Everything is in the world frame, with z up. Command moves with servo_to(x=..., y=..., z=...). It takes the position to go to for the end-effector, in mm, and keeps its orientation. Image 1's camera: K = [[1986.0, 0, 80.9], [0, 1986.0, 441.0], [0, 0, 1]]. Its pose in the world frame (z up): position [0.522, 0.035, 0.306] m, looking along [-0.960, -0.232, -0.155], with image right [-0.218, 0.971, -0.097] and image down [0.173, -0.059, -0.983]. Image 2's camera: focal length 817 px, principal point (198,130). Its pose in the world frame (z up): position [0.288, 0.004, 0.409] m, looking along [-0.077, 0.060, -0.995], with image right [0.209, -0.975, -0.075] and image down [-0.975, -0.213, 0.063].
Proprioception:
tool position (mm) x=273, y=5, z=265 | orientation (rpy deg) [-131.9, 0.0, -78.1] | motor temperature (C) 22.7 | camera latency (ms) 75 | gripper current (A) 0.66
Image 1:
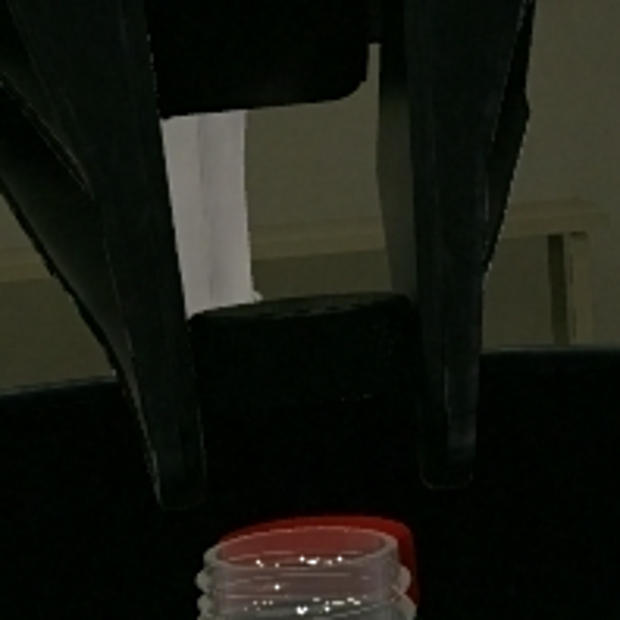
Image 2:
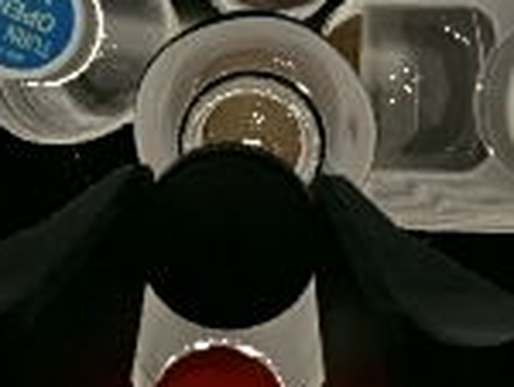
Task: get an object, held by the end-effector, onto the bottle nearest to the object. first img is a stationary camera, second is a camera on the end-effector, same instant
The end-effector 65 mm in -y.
servo_to(x=273, y=-60, z=265)
